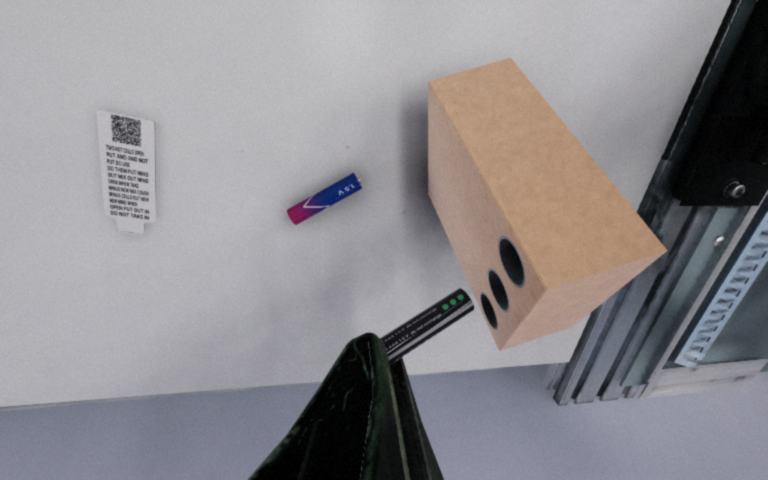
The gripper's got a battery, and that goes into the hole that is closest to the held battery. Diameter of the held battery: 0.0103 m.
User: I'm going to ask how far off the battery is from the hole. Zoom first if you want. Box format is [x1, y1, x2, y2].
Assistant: [360, 210, 560, 410]
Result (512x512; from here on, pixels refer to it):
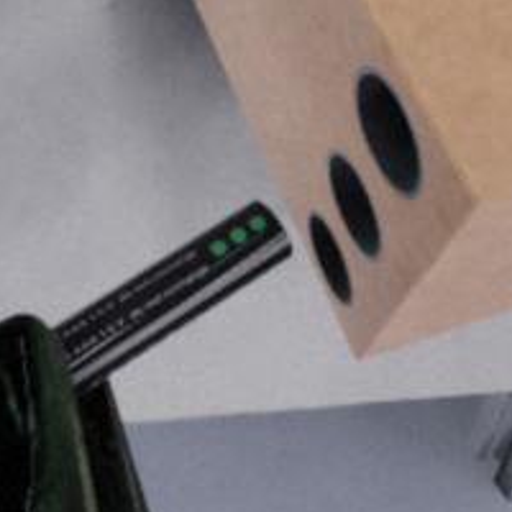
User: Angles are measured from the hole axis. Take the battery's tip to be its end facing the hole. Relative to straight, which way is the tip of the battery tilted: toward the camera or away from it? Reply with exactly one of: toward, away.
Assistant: away
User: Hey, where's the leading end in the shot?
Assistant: (273, 226)
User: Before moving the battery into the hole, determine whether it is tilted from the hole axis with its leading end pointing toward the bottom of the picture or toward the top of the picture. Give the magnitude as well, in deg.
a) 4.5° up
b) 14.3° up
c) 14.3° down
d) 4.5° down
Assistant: b
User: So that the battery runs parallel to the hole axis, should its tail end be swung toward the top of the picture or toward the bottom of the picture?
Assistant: Up
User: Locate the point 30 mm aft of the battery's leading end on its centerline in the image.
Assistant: (109, 332)
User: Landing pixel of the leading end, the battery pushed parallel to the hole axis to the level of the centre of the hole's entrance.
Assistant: (351, 201)
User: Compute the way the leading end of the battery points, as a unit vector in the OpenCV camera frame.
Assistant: [0.85, -0.49, 0.18]
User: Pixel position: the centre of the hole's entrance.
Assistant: (353, 205)
